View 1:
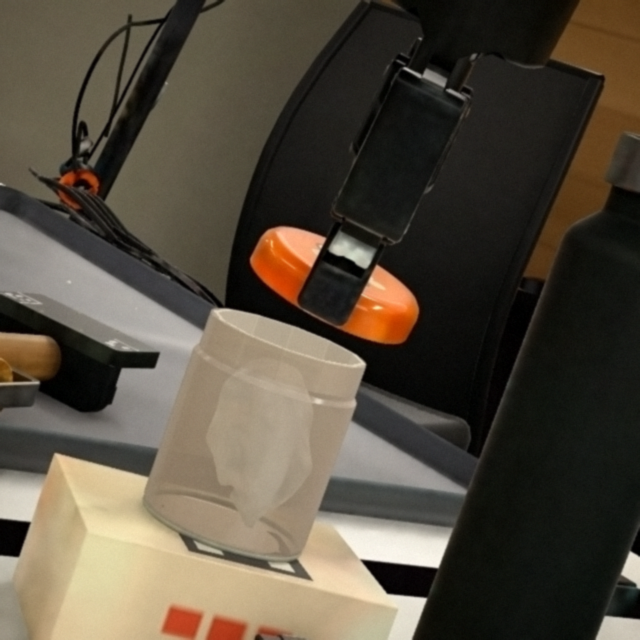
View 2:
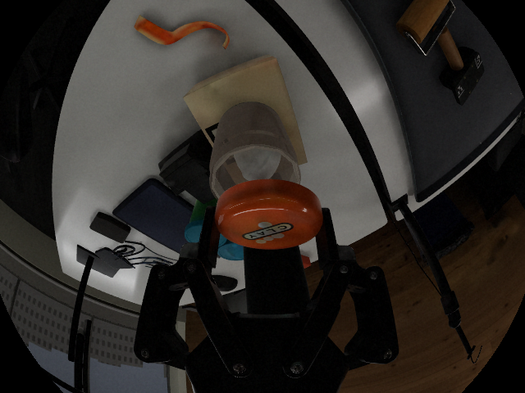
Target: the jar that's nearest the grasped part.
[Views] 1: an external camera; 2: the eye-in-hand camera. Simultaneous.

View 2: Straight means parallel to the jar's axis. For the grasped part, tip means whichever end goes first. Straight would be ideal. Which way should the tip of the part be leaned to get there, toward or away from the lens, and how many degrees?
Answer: Away from the lens, 8°

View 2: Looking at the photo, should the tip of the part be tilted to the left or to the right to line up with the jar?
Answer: To the left.

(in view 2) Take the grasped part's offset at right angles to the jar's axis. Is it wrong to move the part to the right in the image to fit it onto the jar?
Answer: Yes

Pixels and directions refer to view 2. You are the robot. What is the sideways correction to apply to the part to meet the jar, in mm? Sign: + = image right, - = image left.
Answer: -6.3 mm

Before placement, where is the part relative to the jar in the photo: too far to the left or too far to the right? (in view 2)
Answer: It's too far to the right.

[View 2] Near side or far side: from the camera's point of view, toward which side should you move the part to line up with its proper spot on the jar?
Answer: Near side
